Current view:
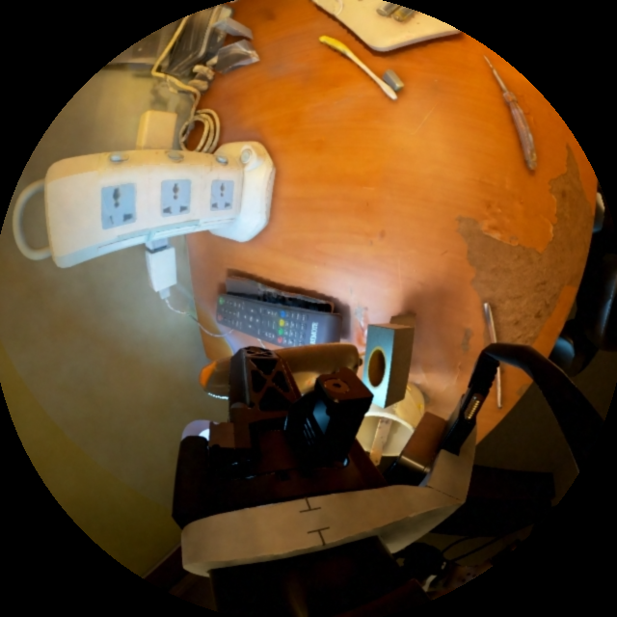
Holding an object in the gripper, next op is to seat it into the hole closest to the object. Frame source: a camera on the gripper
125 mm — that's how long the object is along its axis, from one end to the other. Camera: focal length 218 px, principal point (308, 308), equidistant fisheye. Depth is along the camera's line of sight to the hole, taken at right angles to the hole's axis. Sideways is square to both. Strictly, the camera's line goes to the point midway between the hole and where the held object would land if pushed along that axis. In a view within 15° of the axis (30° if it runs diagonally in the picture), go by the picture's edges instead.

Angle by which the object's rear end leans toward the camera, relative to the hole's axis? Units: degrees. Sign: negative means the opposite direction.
0

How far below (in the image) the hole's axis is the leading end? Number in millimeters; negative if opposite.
-9.3

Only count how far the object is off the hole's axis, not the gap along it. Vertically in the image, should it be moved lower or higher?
Lower

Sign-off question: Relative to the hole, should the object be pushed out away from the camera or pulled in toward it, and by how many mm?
Out away from the camera, 11.2 mm
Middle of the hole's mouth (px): (376, 368)
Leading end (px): (360, 361)
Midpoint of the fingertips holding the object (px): (251, 369)
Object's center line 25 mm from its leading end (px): (336, 365)
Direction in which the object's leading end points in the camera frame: [0.86, 0.02, 0.51]
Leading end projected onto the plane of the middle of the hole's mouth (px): (383, 357)
